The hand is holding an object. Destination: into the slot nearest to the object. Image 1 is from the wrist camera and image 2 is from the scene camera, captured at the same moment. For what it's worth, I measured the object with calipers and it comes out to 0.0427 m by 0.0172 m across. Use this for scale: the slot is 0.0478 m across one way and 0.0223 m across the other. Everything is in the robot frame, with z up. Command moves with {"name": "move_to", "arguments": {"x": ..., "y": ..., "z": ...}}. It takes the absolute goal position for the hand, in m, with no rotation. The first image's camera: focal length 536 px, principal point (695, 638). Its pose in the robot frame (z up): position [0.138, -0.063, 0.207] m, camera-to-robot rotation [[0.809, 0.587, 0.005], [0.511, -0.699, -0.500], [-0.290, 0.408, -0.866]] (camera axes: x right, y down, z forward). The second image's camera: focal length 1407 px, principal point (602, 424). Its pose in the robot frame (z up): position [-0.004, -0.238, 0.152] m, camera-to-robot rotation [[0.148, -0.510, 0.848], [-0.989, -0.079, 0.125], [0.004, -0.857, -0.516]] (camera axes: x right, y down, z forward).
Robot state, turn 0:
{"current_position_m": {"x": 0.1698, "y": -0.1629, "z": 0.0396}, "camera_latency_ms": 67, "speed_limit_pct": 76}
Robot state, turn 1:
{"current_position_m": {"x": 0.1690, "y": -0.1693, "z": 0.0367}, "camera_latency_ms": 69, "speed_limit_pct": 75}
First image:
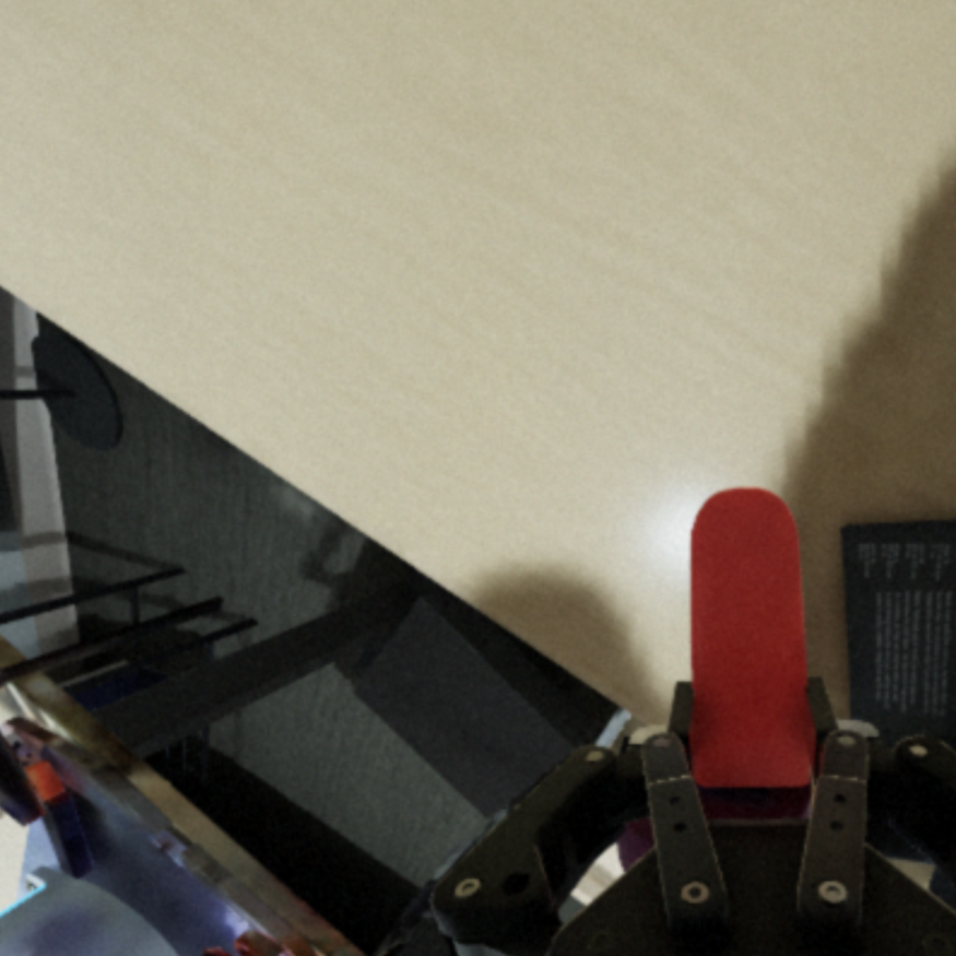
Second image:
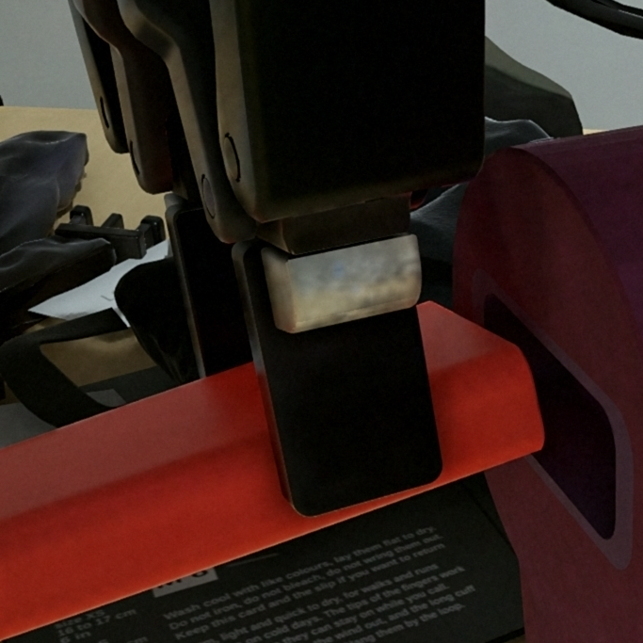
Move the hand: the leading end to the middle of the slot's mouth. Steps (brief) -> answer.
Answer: Now at {"x": 0.1690, "y": -0.1693, "z": 0.0367}
Move by {"x": -0.0118, "y": -0.0121, "z": 0.0007}
x: 0.1690 - 0.0118 = 0.1572
y: -0.1693 - 0.0121 = -0.1814
z: 0.0367 + 0.0007 = 0.0374
=> {"name": "move_to", "arguments": {"x": 0.1572, "y": -0.1814, "z": 0.0374}}

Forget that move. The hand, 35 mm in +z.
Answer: {"name": "move_to", "arguments": {"x": 0.1690, "y": -0.1693, "z": 0.0717}}

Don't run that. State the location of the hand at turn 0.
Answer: {"x": 0.1698, "y": -0.1629, "z": 0.0396}
